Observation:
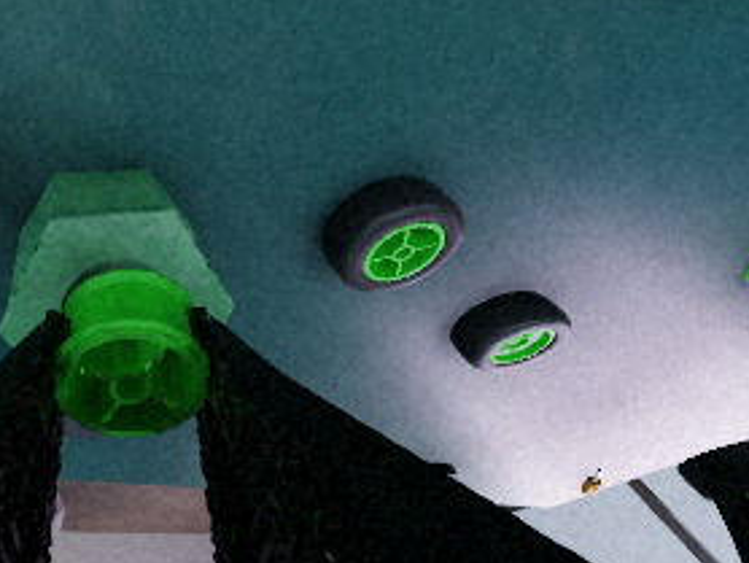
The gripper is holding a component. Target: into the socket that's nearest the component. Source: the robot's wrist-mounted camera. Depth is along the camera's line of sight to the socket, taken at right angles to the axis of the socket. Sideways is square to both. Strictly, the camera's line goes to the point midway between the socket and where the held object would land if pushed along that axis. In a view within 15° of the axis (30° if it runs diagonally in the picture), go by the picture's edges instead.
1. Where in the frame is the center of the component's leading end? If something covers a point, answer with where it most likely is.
x=129, y=323

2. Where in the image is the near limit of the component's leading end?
x=103, y=269

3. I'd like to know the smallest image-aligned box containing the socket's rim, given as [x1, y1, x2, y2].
[60, 259, 177, 372]

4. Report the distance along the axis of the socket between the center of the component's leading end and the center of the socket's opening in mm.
19.9 mm

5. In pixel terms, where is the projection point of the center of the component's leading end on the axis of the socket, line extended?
x=129, y=342

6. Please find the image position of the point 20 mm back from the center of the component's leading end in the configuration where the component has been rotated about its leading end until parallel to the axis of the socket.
x=143, y=356

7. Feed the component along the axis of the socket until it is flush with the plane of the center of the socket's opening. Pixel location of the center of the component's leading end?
x=120, y=301

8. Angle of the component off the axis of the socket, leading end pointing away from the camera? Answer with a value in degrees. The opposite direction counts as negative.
-15

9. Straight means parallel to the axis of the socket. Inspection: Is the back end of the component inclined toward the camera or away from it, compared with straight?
The back end is inclined 15° away from the camera.

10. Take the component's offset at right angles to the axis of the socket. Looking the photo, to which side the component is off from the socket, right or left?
Right

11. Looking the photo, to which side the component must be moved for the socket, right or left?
Left

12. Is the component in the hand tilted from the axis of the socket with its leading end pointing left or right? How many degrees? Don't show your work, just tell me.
Right, 13 deg

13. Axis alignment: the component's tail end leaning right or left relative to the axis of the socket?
Left

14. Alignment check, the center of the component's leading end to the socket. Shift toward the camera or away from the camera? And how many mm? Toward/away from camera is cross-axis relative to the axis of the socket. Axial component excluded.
Away, 4.7 mm
